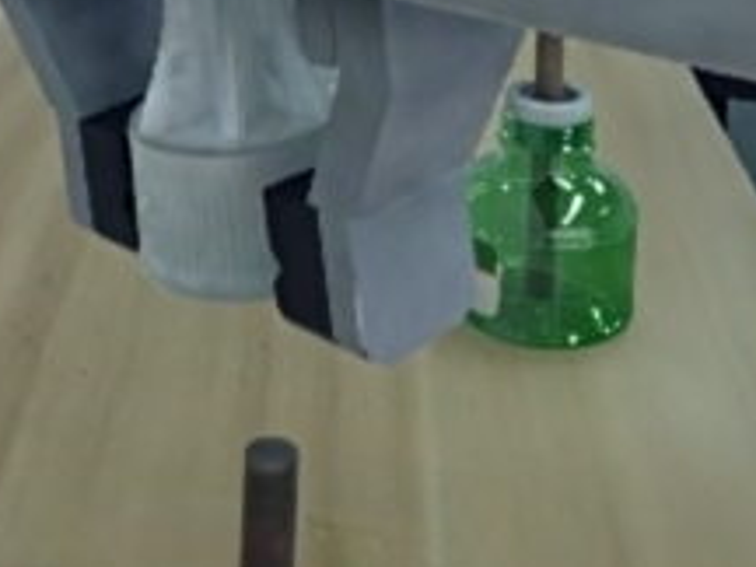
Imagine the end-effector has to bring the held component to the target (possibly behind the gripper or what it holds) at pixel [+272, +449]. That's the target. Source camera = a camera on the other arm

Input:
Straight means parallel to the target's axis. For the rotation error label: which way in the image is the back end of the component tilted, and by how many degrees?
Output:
Left, 9°
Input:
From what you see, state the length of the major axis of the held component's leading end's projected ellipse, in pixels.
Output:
240 px
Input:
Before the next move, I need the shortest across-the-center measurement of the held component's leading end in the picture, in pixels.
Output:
106 px
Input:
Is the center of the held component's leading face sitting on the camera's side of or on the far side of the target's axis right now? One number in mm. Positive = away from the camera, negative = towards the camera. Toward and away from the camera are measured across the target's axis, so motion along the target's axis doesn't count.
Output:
-3.9
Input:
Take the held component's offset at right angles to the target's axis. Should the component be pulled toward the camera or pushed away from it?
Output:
pushed
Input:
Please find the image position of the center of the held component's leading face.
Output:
(260, 244)
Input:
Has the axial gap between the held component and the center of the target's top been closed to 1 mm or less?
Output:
no
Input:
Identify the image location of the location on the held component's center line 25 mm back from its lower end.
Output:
(236, 43)
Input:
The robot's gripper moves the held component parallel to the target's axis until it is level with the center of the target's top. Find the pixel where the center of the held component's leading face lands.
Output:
(250, 466)
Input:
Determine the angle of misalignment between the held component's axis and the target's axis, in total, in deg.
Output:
9°
